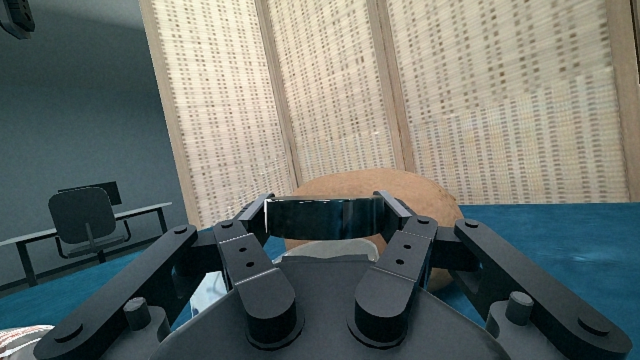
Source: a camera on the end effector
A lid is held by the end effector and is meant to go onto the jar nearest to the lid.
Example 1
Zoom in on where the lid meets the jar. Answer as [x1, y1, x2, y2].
[190, 90, 440, 340]
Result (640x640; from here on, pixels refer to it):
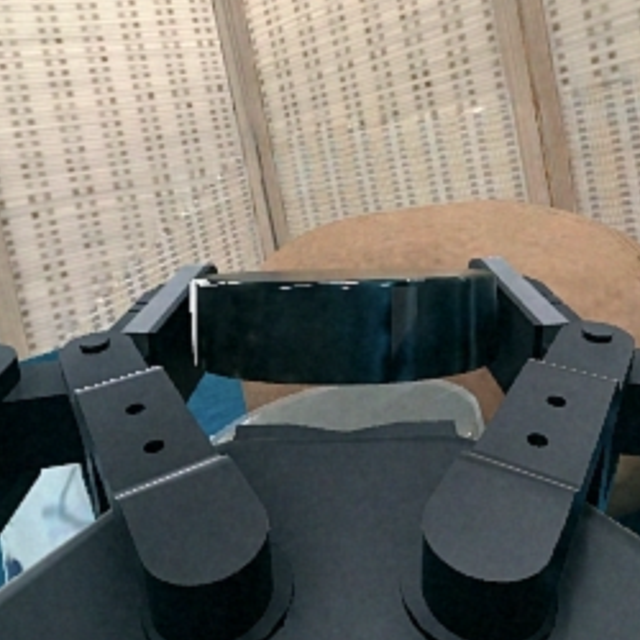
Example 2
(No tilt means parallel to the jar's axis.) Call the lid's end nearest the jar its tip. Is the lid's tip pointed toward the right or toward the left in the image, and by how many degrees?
Toward the left, 11°
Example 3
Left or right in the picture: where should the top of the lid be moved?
Left
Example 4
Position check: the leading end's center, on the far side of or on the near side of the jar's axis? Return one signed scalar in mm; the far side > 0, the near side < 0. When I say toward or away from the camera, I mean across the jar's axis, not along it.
+11.5
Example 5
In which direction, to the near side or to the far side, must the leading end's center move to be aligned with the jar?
Near side
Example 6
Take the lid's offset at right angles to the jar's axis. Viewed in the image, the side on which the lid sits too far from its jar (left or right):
Right
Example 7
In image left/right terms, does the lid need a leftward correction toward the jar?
Yes
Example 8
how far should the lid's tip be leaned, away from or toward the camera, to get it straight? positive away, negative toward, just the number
+5°
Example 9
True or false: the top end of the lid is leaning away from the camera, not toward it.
True
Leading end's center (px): (344, 352)
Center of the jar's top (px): (334, 426)
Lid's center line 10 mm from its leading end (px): (343, 306)
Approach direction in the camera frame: [0.21, 0.98, 0.07]
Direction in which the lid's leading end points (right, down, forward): [0.02, 1.00, -0.03]
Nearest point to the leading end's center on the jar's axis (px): (323, 373)
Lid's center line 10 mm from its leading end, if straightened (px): (335, 308)
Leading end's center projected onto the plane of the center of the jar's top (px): (354, 401)
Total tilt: 12 deg
